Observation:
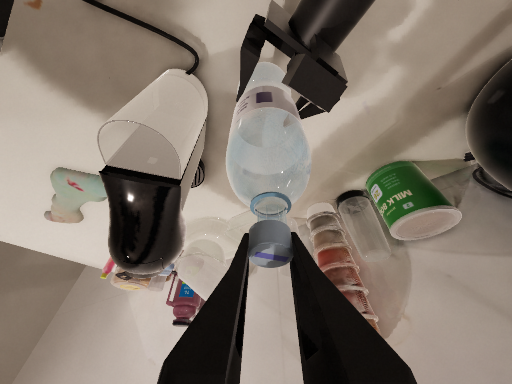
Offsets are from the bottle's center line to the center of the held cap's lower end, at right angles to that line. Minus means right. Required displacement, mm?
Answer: -1.8 mm
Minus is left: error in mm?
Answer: -1.8 mm
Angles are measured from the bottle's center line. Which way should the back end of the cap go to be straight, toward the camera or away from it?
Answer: Away from the camera, by 7.7°.
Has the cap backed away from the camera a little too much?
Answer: No
